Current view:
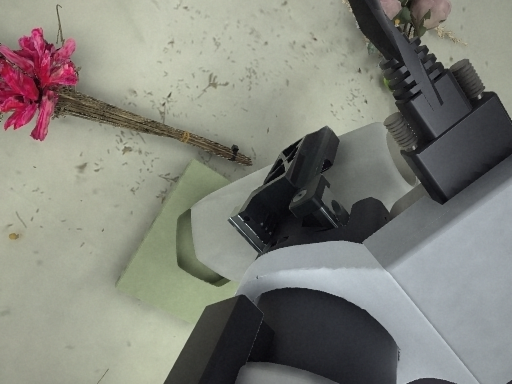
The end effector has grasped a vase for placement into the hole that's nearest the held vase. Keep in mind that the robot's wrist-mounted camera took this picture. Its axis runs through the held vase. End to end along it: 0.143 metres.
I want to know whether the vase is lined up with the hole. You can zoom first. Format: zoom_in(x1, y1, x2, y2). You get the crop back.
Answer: zoom_in(170, 60, 480, 370)
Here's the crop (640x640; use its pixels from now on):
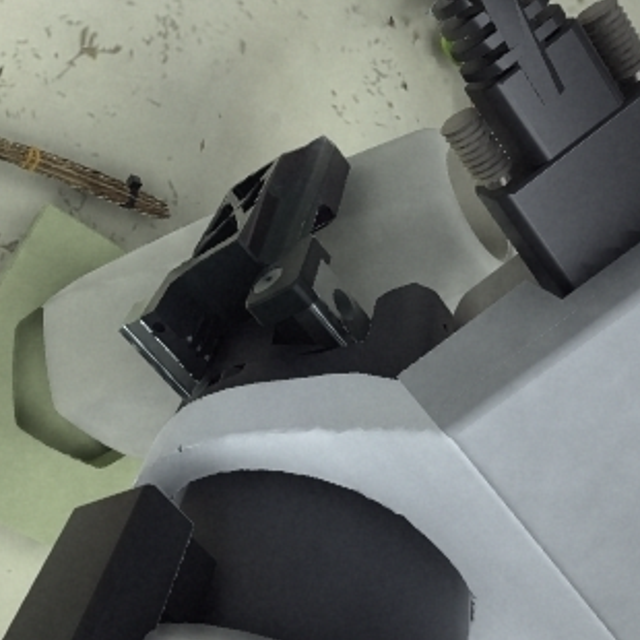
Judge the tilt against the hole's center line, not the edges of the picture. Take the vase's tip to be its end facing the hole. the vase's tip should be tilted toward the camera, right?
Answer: no
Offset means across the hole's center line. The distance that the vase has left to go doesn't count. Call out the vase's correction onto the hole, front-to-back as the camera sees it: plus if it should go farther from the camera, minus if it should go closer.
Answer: -2.4 mm
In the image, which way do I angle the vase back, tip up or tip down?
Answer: Tip up
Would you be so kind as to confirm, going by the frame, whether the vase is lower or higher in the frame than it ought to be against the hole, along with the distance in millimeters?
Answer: Higher, 4.8 mm
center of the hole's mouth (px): (100, 371)
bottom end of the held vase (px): (119, 359)
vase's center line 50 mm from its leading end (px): (212, 318)
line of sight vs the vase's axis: 42.0 degrees
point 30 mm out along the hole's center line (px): (123, 372)
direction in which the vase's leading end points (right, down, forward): [-0.67, 0.35, 0.65]
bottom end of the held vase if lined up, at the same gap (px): (113, 372)
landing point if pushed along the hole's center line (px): (106, 359)
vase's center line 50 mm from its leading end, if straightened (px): (168, 360)
